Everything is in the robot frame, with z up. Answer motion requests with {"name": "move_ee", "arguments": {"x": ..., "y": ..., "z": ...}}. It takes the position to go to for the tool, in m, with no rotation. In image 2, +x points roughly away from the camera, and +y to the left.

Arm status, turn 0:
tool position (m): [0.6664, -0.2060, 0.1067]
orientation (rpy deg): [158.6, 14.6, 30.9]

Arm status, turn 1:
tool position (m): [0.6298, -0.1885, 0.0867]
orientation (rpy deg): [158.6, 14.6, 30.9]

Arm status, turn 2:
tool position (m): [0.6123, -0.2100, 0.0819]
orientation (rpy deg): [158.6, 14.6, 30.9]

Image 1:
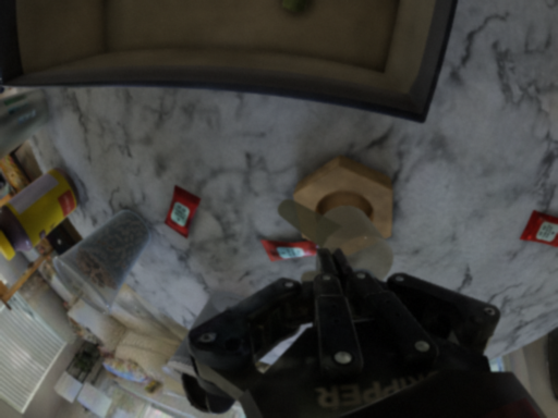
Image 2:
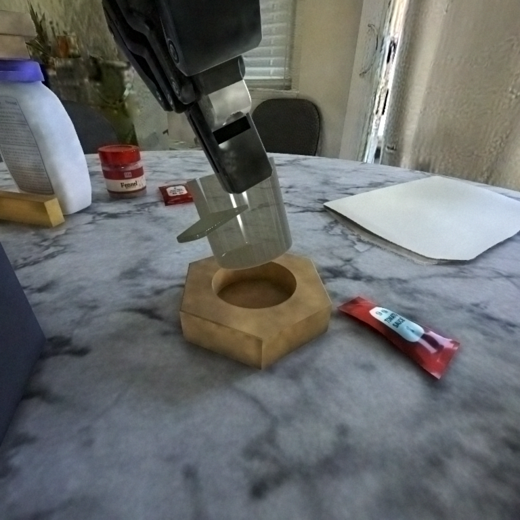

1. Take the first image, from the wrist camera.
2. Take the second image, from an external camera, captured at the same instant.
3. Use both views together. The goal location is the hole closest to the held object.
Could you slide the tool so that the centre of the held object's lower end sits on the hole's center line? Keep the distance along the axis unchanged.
{"name": "move_ee", "arguments": {"x": 0.6126, "y": -0.2096, "z": 0.0819}}
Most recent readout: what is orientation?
[158.6, 14.6, 30.9]
